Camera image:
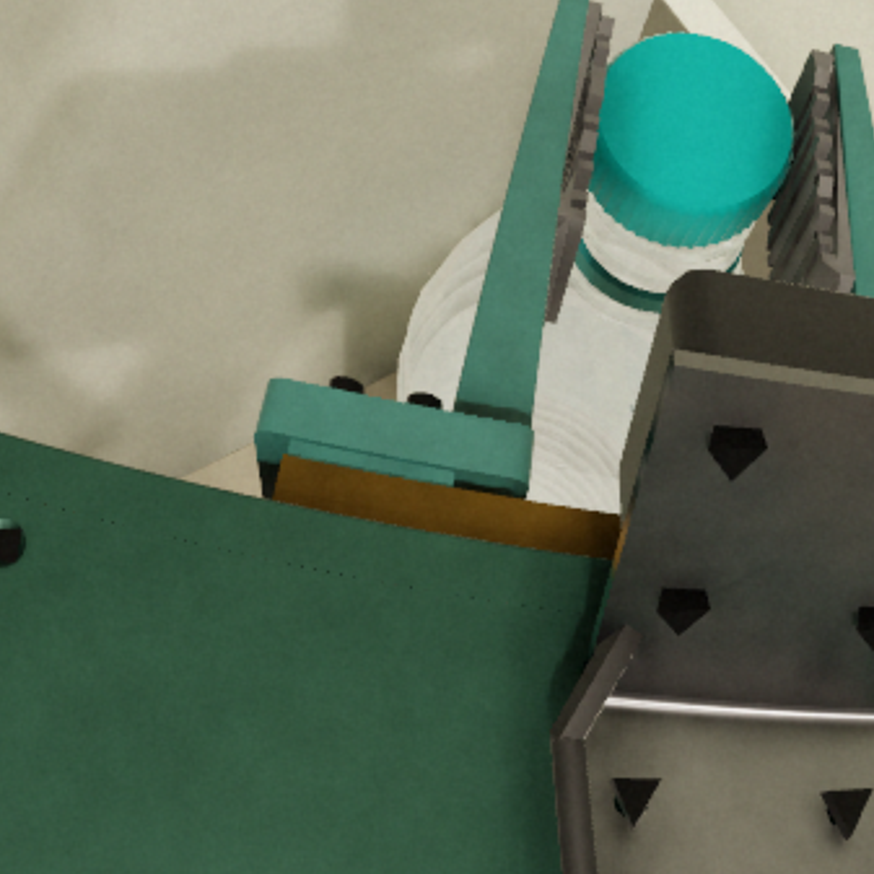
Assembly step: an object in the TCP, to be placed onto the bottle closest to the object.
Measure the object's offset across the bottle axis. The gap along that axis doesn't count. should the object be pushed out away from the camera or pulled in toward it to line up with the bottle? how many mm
pulled in toward the camera, 3 mm
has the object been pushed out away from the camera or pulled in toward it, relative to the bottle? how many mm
pushed out away from the camera, 3 mm
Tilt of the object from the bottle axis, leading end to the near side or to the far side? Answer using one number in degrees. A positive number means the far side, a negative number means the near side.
8
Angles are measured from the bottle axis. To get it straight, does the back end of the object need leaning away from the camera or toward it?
Away from the camera
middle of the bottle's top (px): [675, 182]
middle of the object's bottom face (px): [678, 153]
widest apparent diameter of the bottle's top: 178 px
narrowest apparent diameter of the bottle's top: 142 px
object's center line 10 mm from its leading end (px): [693, 122]
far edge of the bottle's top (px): [705, 120]
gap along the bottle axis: 4 mm
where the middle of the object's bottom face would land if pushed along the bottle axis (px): [672, 166]
